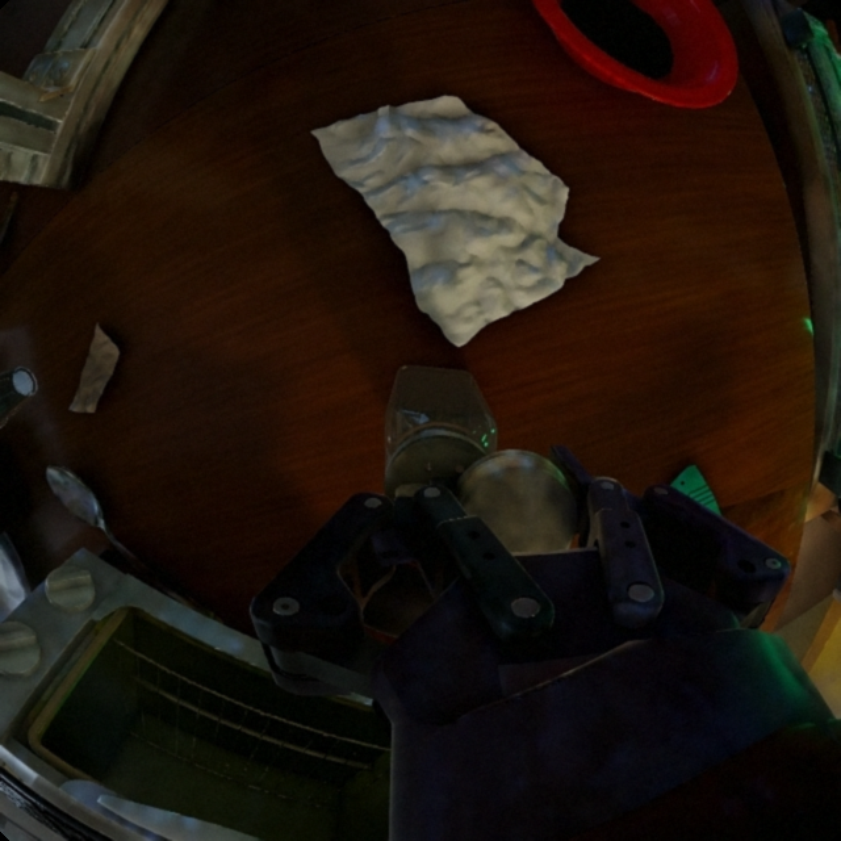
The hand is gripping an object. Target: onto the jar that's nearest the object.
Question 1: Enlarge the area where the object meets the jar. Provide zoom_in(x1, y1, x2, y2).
zoom_in(310, 350, 720, 760)
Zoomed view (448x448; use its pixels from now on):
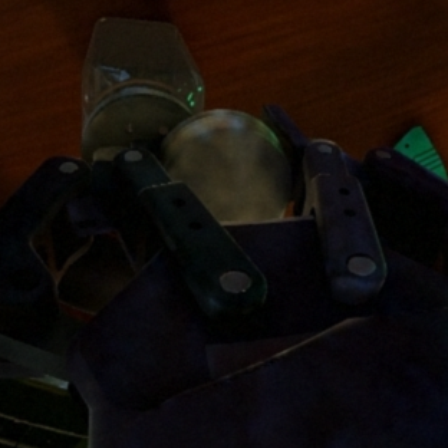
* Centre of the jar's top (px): [144, 157]
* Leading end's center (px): [220, 176]
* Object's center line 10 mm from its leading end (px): [227, 191]
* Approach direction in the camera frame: [-0.02, -0.30, 0.95]
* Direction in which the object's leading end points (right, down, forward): [0.00, -0.26, 0.96]
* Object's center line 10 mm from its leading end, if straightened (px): [227, 192]
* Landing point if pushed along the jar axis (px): [219, 172]
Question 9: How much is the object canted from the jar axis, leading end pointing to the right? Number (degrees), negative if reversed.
0
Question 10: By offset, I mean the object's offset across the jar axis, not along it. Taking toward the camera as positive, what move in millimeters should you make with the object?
14 mm
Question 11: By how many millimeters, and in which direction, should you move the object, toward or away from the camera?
14 mm toward the camera
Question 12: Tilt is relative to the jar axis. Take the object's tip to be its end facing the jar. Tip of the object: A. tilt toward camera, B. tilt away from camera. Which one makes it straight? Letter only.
A
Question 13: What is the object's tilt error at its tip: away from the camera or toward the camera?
The tip is off by 2° away from the camera.
